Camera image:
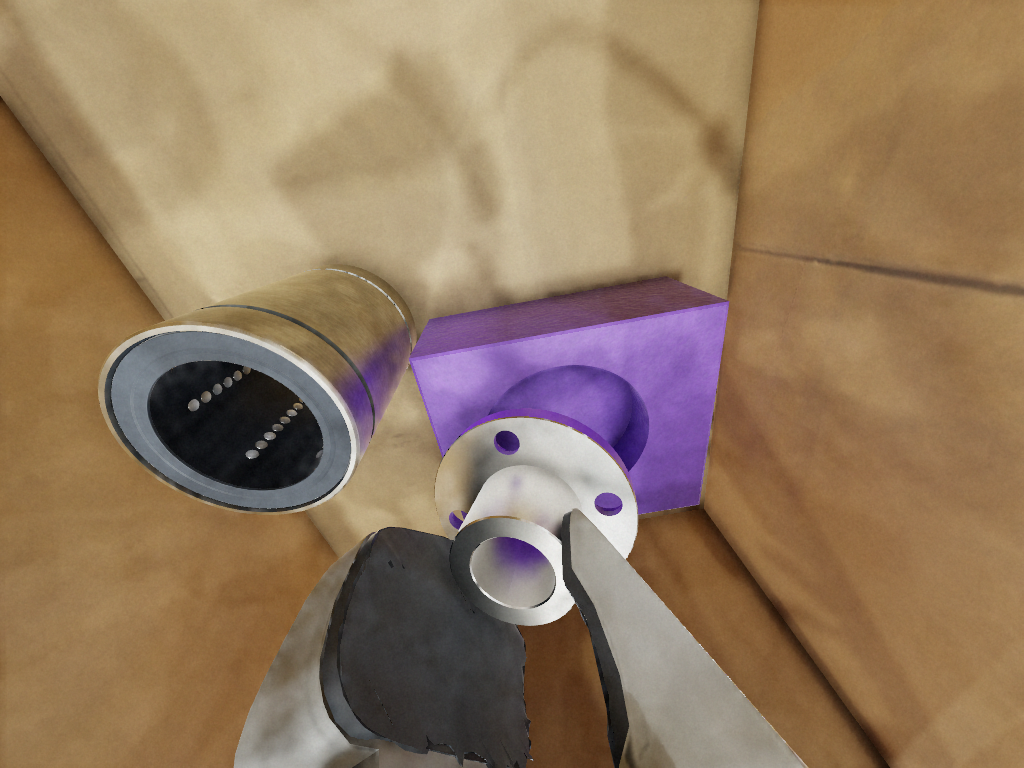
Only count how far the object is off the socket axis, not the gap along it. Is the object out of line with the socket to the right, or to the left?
left
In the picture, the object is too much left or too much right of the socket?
Too much left
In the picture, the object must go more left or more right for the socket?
More right
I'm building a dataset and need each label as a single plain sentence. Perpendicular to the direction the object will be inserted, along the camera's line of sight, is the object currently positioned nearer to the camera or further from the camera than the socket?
It is positioned nearer to the camera.
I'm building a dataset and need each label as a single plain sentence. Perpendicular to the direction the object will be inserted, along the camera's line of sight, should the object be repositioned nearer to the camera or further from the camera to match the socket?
It should be repositioned further from the camera.
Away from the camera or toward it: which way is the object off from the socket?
toward
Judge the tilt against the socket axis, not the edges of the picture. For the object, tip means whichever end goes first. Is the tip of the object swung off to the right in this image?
Yes.
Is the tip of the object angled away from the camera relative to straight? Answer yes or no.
yes
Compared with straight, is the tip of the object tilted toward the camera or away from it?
The tip is tilted 15° away from the camera.
